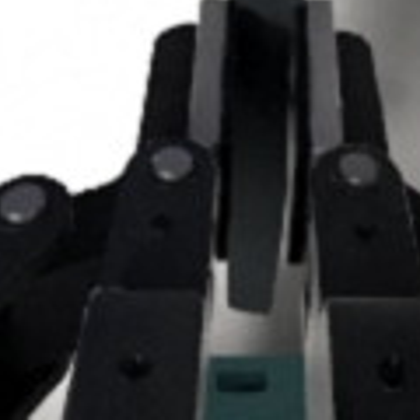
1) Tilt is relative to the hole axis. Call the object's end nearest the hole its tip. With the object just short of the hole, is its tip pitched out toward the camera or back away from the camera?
Out toward the camera
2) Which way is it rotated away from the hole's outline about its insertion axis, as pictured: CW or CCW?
CW
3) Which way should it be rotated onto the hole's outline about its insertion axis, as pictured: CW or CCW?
CCW
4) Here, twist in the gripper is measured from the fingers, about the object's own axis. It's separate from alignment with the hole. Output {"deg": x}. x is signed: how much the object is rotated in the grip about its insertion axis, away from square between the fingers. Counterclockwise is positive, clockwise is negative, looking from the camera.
{"deg": -9.7}
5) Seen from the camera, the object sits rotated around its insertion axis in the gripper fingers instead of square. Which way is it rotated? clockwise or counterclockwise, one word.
clockwise
